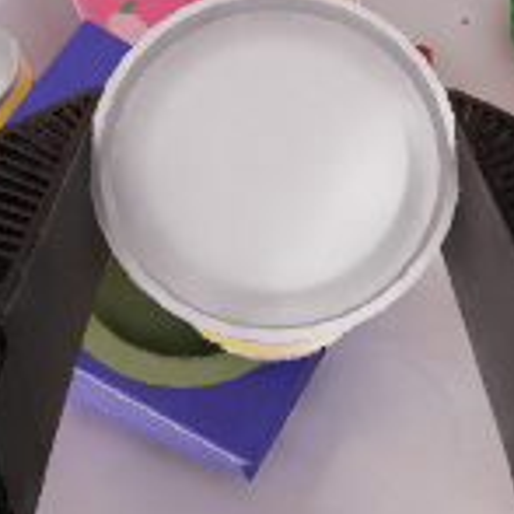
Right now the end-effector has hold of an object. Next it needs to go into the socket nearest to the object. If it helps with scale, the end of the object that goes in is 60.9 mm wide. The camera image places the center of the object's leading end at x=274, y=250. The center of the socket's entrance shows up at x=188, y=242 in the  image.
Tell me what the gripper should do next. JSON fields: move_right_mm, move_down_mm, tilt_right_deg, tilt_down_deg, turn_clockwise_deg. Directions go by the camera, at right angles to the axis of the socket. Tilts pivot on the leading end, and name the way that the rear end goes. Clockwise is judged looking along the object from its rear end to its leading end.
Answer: {"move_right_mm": -24.0, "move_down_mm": -2.5, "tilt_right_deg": 9, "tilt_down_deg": -3, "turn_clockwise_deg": 0}
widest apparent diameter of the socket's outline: 230 px
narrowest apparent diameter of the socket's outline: 220 px
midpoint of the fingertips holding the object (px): x=275, y=139
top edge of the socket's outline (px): x=193, y=136
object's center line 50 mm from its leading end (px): x=275, y=211
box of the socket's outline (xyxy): [69, 136, 298, 357]
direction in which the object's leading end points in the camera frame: [-0.05, 0.25, 0.97]
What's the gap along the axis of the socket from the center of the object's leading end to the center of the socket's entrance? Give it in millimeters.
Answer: Unclear from nearly end-on: probably 3 to 26 mm. A look from the side would settle it.
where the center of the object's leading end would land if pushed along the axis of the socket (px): x=271, y=255
